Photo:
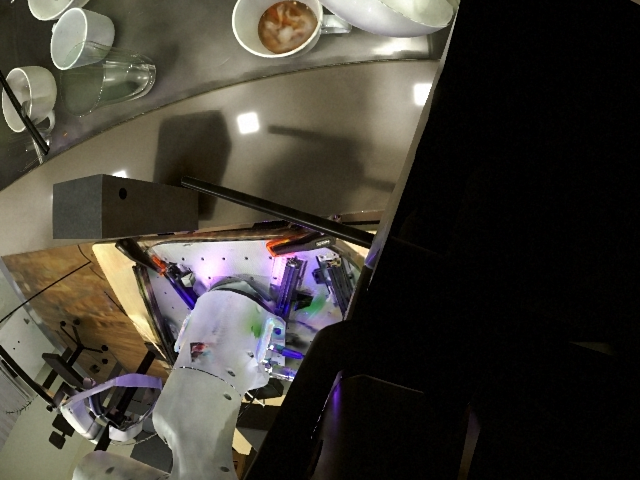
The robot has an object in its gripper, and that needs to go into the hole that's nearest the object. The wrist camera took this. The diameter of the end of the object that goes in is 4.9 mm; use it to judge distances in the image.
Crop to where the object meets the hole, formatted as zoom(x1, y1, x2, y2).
zoom(80, 110, 240, 270)
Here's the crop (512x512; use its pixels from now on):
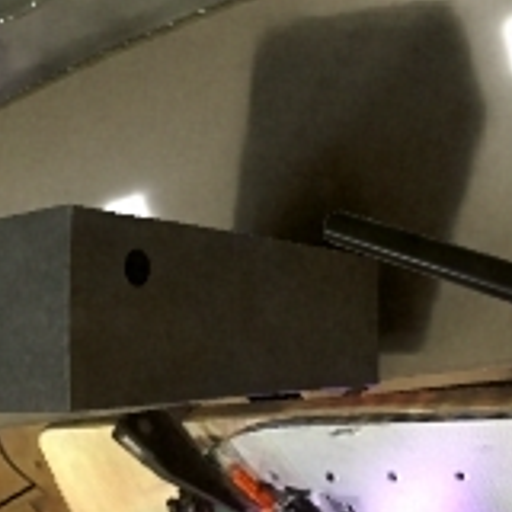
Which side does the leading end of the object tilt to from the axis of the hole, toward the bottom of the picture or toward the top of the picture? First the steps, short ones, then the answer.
Leading end at (330, 225)
20 mm back along its center line: (447, 261)
If it were straight, that would be at (460, 214)
The difference has a component of 46.6 px toward the bottom of the picture
At about 7.77 px/mm, that's 46.6 / 7.77 = 6.0 mm
Its rear end leans asin(6.0 / 20) = 17° that way, so its leading end points toward the top of the picture
Final answer: Up
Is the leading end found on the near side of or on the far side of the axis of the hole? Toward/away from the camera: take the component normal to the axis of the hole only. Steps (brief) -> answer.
Leading end at (330, 225), hole at (137, 267)
Gap along the axis ≈ 31.6 mm
Pushed straight in, it lands at (165, 243)
Its miss has a component of 29.5 px to the far side
Scale that way ≈ 4.33 px/mm
Offset = 29.5 / 4.33 = 6.8 mm
Final answer: Far side
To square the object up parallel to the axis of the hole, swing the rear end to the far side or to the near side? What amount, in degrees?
Far side, 7 deg
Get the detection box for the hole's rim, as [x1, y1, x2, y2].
[124, 248, 149, 287]
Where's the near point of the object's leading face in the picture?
(320, 225)
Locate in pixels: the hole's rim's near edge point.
(124, 269)
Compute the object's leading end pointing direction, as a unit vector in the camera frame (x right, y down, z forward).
[-0.94, -0.32, 0.13]
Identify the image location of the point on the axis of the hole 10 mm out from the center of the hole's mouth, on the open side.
(185, 262)
